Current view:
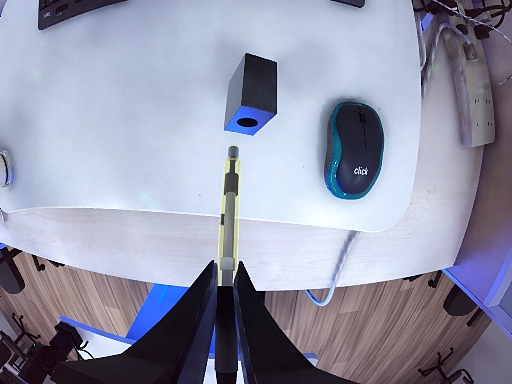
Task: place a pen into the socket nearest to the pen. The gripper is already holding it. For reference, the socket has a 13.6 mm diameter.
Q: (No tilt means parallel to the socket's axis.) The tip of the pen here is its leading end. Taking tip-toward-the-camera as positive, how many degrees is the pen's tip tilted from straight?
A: -18 degrees

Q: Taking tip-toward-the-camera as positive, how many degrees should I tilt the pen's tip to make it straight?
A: 18 degrees

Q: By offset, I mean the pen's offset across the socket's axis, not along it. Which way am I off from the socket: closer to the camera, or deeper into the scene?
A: Closer to the camera.

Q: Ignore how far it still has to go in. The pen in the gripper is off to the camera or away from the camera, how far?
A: To the camera, 5 mm.

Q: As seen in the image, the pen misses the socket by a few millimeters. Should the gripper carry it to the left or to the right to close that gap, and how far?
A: To the right, 7 mm

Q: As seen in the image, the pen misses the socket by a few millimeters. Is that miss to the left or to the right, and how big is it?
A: To the left, 7 mm

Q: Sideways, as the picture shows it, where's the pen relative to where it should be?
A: Too far left
